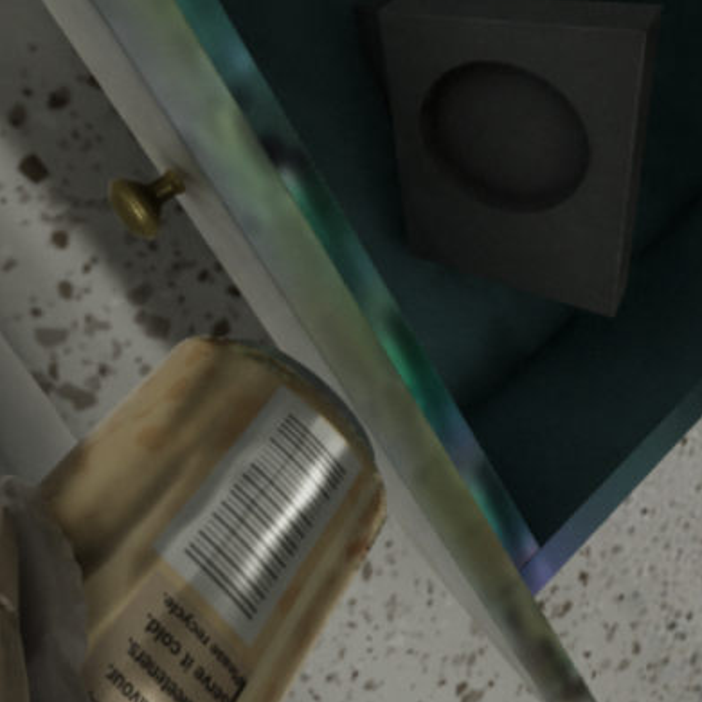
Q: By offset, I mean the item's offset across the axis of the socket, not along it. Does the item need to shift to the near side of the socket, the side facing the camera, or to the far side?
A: far
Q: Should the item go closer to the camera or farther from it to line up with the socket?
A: Farther
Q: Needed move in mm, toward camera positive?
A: -4 mm
